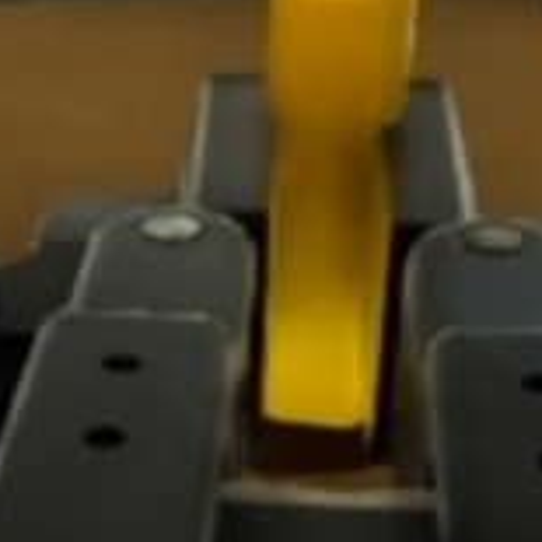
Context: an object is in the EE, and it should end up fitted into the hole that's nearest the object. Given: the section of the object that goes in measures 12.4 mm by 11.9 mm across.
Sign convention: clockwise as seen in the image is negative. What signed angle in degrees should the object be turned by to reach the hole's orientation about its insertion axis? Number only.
13

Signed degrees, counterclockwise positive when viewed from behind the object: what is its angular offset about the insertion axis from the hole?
-13

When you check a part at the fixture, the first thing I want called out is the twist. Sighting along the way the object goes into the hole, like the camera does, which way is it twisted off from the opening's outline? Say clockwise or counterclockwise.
clockwise

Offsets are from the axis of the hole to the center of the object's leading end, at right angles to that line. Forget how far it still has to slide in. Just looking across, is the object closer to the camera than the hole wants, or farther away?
farther away

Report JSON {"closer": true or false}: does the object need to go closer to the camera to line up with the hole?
{"closer": true}

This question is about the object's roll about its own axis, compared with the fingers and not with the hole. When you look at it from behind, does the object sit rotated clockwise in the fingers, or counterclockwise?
clockwise

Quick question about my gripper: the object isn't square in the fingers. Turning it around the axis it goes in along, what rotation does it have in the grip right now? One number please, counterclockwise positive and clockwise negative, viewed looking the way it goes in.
-5°

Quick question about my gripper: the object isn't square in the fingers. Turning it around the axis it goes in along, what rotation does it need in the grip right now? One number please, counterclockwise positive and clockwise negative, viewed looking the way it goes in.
5°
